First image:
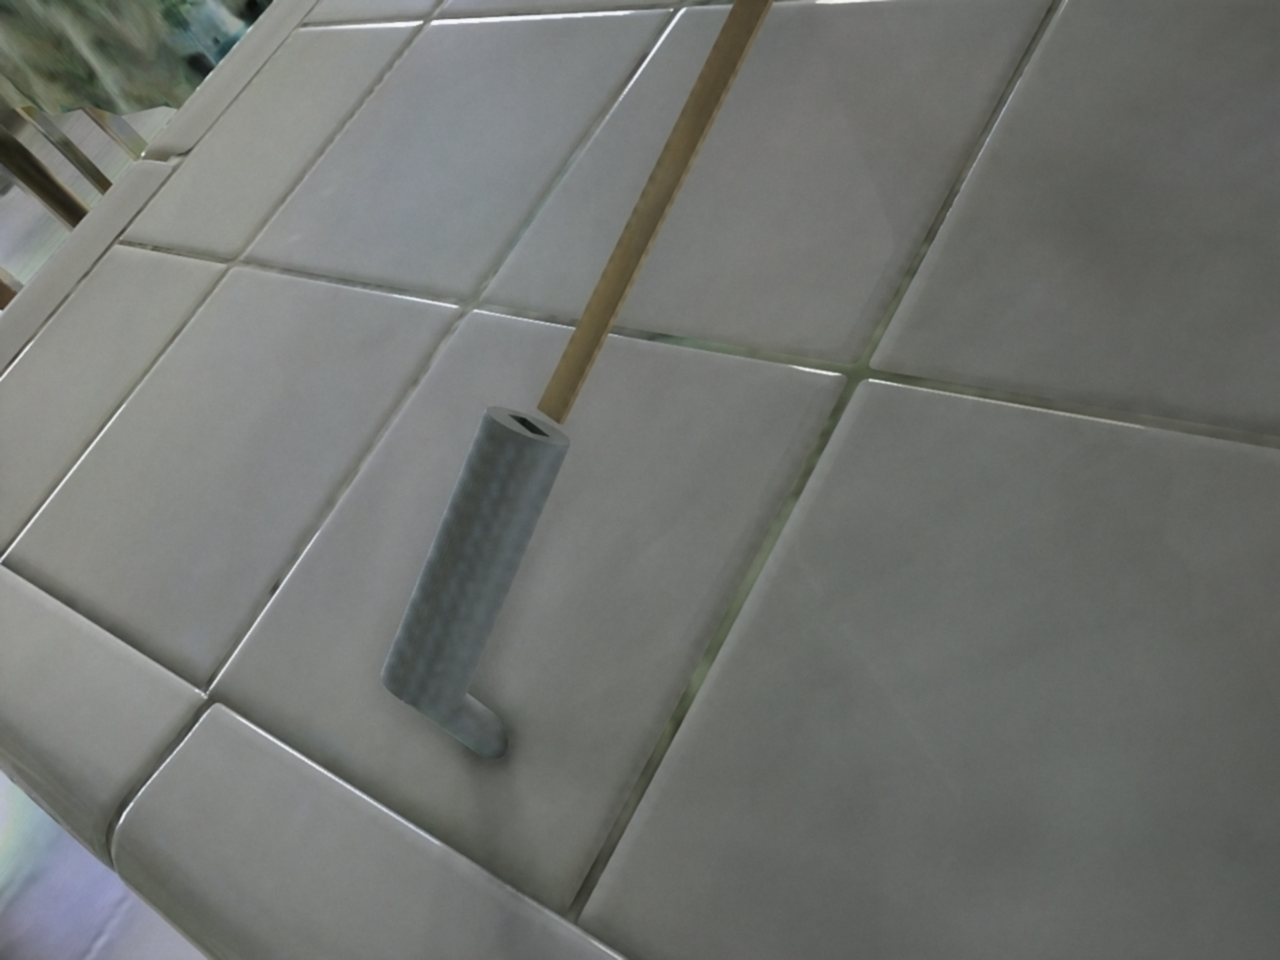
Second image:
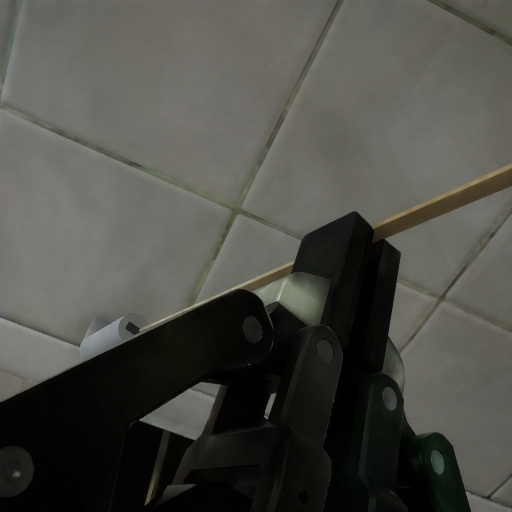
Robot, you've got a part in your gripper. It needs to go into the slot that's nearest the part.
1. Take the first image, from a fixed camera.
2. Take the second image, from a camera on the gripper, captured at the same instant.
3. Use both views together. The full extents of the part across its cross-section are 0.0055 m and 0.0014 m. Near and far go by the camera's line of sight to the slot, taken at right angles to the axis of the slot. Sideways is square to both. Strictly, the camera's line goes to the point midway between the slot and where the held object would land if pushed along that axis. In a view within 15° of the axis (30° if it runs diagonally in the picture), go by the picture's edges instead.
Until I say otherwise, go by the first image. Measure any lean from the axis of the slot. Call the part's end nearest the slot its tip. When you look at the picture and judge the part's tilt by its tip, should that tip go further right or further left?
The tip should go further right.
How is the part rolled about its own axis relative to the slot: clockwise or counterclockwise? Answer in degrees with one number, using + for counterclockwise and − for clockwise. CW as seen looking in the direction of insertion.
14.0
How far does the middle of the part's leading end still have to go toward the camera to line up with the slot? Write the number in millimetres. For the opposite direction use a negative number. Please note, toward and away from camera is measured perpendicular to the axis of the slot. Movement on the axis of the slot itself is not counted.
-2.7
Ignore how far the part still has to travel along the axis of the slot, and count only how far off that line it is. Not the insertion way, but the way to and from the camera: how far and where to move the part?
2.7 mm farther from the camera
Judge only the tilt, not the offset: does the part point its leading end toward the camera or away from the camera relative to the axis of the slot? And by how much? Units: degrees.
away, 1.1°
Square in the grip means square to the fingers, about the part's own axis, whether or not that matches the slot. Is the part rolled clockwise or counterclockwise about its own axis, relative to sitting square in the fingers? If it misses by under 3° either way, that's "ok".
counterclockwise
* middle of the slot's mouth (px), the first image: [528, 425]
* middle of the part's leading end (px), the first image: [549, 416]
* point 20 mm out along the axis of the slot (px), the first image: [574, 311]
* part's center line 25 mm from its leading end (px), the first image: [619, 275]
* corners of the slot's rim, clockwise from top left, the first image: [506, 413], [525, 417], [550, 437], [532, 433]
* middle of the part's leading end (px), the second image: [145, 332]
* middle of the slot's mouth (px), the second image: [134, 329]
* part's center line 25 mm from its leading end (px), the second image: [175, 319]
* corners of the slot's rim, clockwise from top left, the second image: [129, 321], [144, 331], [140, 338], [124, 328]
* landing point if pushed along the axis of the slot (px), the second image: [141, 334]
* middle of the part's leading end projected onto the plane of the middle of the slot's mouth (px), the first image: [542, 434]
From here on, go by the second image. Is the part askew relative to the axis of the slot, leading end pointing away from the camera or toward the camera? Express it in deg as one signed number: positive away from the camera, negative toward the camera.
-3.6
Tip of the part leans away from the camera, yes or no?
No
